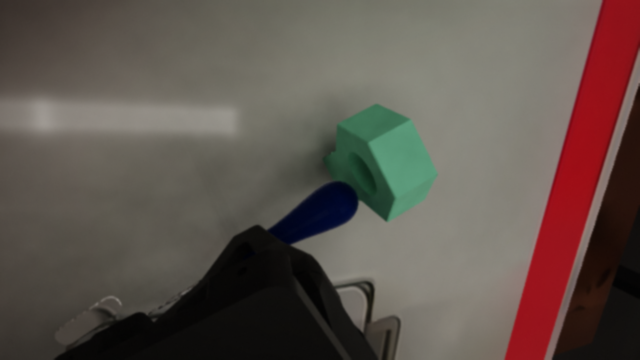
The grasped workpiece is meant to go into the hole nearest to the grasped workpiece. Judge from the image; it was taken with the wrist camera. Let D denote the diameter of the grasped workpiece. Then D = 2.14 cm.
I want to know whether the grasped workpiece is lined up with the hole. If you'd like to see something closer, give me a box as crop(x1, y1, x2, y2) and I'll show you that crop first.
crop(230, 100, 420, 290)
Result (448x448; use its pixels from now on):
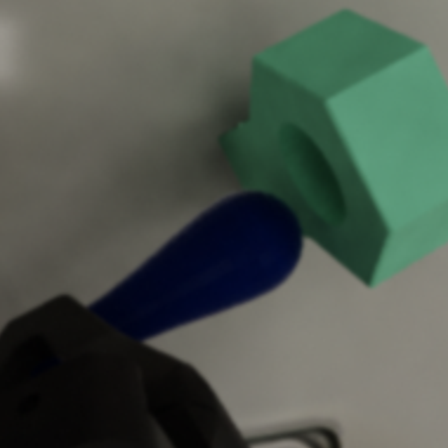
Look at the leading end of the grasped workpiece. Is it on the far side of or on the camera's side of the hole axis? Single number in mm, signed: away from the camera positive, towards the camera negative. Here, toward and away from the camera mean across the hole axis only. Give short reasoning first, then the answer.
Leading end at [295, 214], hole at [311, 174]
Gap along the axis ≈ 3.3 mm
Pushed straight in, it lands at [309, 207]
Its miss has a component of 18.0 px away from the camera
Scale that way ≈ 1.67 px/mm
Offset = 18.0 / 1.67 = 10.8 mm
=> 10.8
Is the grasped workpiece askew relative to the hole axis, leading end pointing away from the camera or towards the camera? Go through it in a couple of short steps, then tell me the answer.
If it were straight, the grasped workpiece would be seen about 72° from end-on
It's seen about 85° from end-on
Its tail end leans 85 - 72 = 13° away from the camera, so its leading end points towards the camera
=> towards
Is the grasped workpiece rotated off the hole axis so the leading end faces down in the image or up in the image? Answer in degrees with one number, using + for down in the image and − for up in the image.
-1
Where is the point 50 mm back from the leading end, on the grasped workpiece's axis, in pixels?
[82, 342]
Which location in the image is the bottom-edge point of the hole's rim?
[340, 225]
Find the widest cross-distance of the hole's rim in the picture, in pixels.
117 px
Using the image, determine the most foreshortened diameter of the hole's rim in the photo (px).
40 px
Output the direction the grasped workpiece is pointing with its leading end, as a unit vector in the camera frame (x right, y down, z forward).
[0.86, -0.51, 0.03]
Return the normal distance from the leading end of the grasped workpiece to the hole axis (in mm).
12.0 mm
